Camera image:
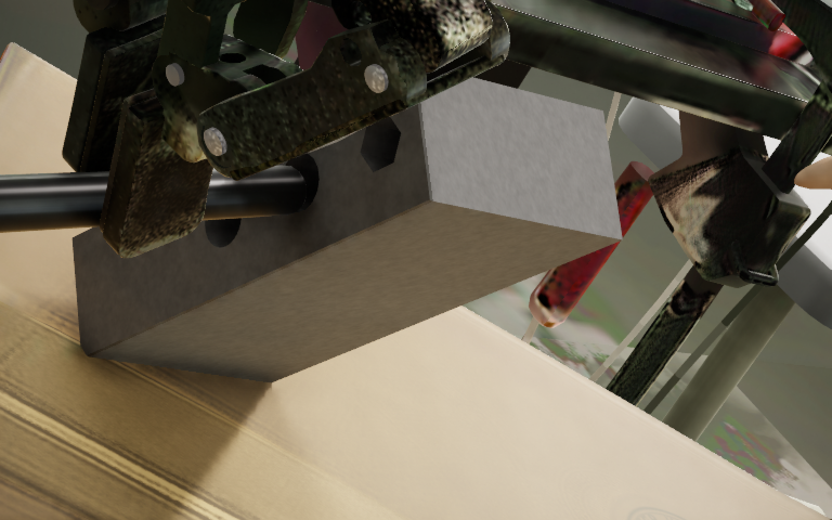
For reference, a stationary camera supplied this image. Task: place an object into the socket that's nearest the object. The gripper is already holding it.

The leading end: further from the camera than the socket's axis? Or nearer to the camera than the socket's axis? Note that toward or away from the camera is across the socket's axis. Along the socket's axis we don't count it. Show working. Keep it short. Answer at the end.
Leading end at (290, 189), socket at (299, 182)
Gap along the axis ≈ 1.1 mm
Pushed straight in, it lands at (294, 190)
Its miss has a component of 2.7 px further from the camera
Scale that way ≈ 2.96 px/mm
Offset = 2.7 / 2.96 = 0.9 mm
So: Further
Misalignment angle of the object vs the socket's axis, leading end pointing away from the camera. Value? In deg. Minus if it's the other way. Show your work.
Leading end at (290, 189)
50 mm back along its center line: (142, 197)
If it were straight, that would be at (105, 153)
The difference has a component of 36.7 px nearer to the camera
At about 2.94 px/mm, that's 36.7 / 2.94 = 12.5 mm
Its back end leans asin(12.5 / 50) = 14° that way, so its leading end points further from the camera
So: 14
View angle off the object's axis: 36°
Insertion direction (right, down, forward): [0.72, 0.13, 0.68]
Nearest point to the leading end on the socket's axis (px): (295, 181)
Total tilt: 17°
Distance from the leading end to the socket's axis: 2.2 mm
